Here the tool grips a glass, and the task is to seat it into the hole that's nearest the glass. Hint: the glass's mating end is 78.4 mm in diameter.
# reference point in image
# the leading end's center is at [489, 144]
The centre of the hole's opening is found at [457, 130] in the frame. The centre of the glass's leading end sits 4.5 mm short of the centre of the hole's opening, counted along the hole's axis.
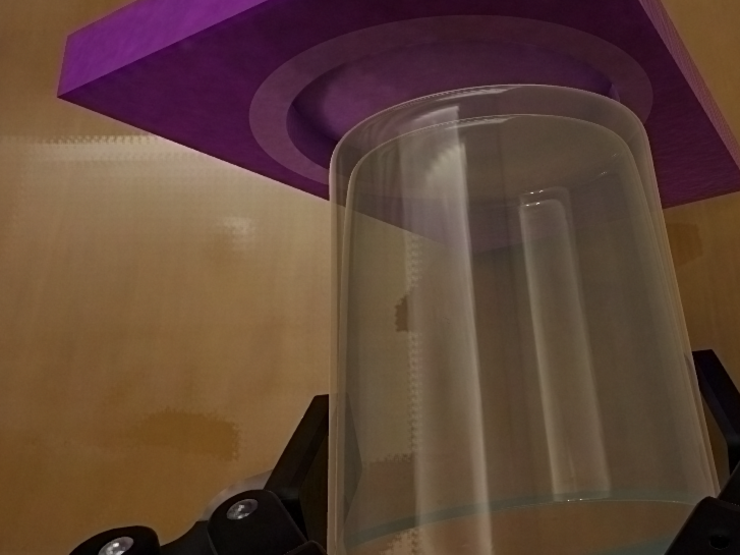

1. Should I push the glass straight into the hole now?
No. Swing the glass's tail end 3 degrees to the near side, pivoting on its leading end. Shift the glass 8 mm left. Then guide it straight in.
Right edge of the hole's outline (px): [619, 118]
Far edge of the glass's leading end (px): [490, 188]
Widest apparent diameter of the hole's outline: 334 px
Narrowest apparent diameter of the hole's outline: 149 px
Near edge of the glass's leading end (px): [488, 79]
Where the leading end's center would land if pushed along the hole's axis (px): [487, 128]
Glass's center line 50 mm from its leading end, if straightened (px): [507, 346]
